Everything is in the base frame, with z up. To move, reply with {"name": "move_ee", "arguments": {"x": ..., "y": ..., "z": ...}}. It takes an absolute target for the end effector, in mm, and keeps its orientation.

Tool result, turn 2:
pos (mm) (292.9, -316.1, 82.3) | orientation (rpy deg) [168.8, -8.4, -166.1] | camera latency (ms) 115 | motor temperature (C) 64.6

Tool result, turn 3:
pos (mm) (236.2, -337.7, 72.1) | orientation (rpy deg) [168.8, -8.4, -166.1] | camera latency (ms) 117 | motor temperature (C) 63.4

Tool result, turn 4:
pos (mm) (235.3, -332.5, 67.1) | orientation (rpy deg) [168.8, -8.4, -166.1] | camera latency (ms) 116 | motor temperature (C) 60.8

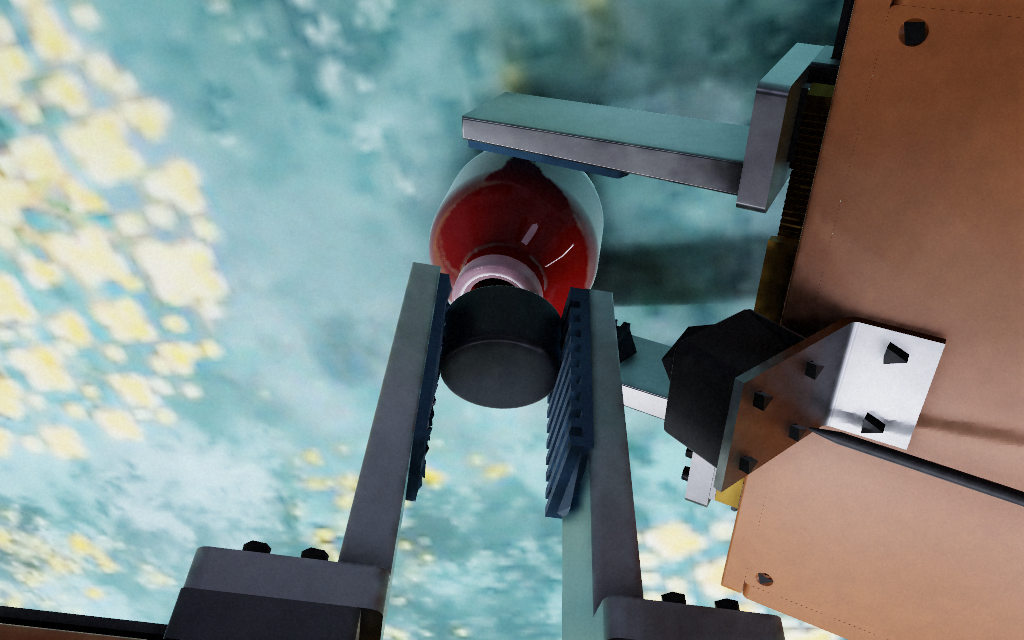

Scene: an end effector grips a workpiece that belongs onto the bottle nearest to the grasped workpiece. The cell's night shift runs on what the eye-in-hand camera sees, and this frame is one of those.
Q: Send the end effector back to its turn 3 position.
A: {"name": "move_ee", "arguments": {"x": 236.2, "y": -337.7, "z": 72.1}}
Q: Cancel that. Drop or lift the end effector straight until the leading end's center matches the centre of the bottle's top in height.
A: {"name": "move_ee", "arguments": {"x": 235.3, "y": -332.5, "z": 51.7}}
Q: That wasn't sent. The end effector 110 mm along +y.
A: {"name": "move_ee", "arguments": {"x": 235.3, "y": -222.5, "z": 67.1}}
